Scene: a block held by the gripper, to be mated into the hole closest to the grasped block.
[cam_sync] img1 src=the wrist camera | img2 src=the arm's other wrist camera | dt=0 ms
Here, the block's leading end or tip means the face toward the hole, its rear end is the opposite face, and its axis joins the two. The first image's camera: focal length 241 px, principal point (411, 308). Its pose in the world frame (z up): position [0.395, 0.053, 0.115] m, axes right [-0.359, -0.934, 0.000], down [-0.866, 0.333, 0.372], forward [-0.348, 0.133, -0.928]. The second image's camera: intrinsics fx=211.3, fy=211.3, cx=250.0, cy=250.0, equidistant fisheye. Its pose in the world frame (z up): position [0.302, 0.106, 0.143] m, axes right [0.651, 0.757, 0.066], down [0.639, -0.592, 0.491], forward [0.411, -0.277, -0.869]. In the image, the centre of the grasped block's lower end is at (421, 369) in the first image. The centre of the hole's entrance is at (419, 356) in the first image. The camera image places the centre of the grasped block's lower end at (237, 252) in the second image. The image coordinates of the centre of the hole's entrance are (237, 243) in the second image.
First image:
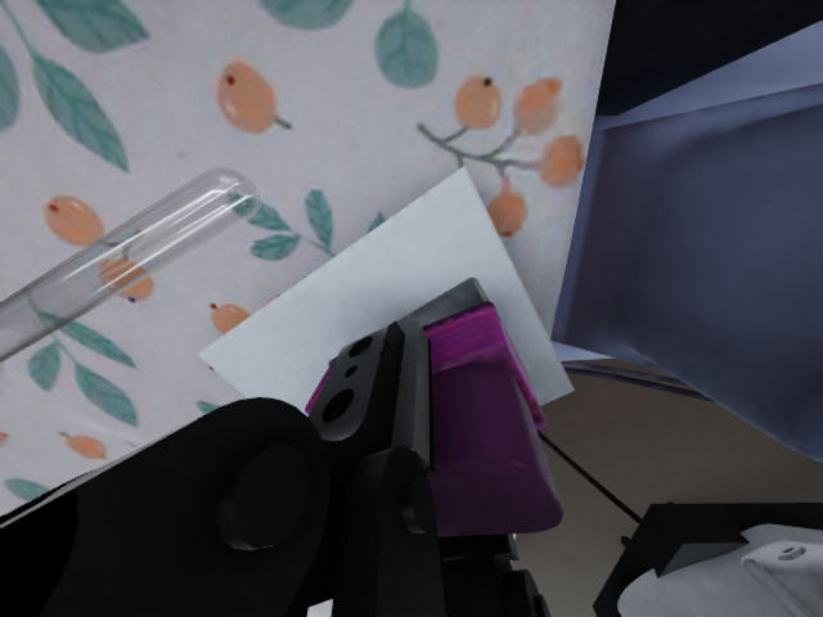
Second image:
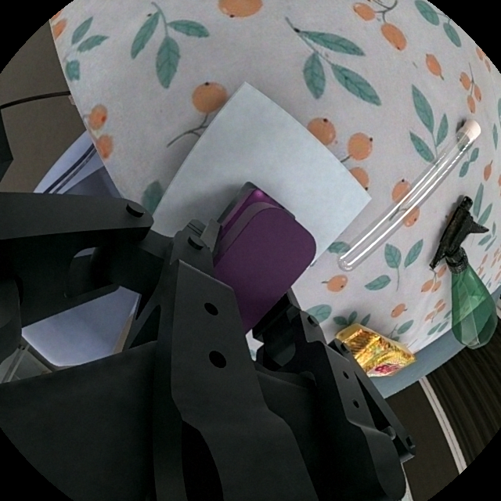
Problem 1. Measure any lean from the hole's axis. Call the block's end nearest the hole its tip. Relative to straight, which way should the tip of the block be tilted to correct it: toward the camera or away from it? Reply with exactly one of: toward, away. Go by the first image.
away
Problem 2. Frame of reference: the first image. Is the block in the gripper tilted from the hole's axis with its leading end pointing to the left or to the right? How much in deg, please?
8.1° right
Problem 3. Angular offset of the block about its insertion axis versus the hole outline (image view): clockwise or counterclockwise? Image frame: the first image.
clockwise
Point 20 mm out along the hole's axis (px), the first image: (421, 391)
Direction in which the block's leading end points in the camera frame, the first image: [0.13, -0.52, 0.85]
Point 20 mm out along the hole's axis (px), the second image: (237, 262)
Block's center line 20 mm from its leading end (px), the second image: (240, 266)
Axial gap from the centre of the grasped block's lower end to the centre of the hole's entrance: 0.009 m
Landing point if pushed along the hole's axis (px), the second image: (237, 244)
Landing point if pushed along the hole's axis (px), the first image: (420, 355)
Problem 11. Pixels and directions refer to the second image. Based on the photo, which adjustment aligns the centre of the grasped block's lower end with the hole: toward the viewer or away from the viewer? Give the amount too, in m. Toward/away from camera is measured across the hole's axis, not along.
0.001 m toward
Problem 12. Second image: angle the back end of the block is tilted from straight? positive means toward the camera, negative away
+11.5°
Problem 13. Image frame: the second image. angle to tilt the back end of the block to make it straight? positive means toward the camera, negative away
-11.5°
